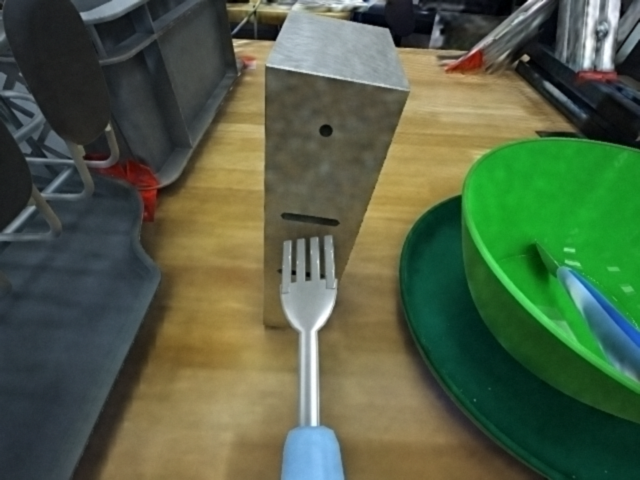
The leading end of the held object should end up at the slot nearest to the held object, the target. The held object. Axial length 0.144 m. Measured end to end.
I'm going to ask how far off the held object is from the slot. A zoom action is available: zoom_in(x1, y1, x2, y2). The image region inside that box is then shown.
zoom_in(160, 130, 480, 450)
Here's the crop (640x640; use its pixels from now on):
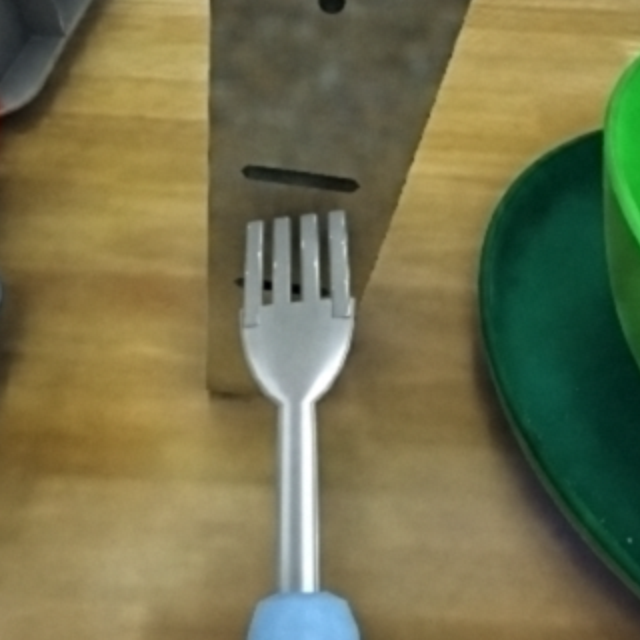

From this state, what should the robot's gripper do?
Tilt the held object's tail end 5.2 degrees left and 9.7 degrees closer to the camera, pivoting on its leading end. Shift the held object 5.4 mm closer to the camera. Then guide it straight in.

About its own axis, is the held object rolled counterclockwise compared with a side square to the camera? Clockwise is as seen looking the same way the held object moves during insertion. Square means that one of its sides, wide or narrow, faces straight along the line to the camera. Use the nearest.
yes

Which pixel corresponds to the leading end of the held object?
(295, 216)

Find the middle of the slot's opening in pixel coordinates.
(300, 179)

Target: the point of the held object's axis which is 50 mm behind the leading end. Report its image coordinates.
(298, 541)

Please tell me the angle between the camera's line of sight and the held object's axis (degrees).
58.5 degrees

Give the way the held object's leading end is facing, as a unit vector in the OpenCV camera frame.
[-0.03, -0.86, 0.52]

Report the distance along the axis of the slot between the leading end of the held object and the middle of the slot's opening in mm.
3.9 mm

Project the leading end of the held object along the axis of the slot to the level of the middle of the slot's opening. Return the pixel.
(297, 200)

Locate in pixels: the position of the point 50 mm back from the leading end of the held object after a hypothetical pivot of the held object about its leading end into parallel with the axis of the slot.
(264, 529)

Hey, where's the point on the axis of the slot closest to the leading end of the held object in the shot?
(299, 195)

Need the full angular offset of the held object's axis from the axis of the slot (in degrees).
11.0 degrees
